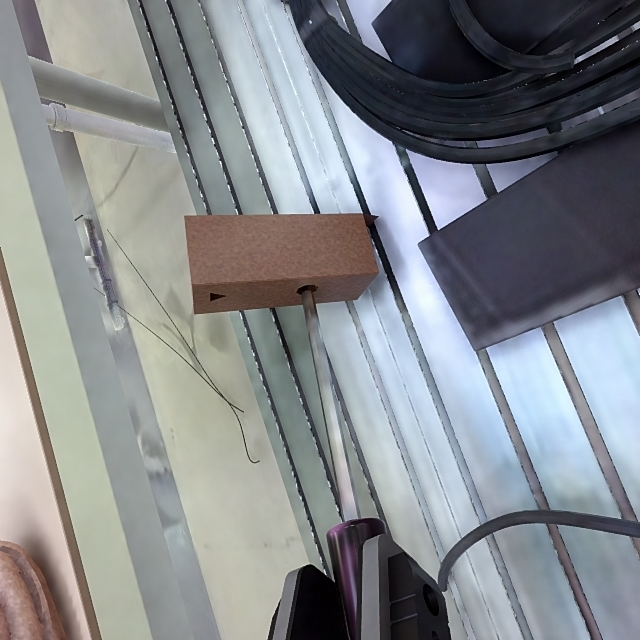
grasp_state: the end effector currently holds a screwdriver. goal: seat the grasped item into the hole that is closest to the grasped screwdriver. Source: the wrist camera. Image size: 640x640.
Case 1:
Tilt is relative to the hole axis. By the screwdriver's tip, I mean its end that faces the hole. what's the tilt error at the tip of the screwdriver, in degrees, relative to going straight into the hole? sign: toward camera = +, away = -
-19°
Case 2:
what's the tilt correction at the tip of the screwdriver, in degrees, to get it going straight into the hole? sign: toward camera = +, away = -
+19°
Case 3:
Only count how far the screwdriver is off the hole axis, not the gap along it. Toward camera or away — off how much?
2.5 mm away from the camera.
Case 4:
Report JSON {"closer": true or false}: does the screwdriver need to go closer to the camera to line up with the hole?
{"closer": true}
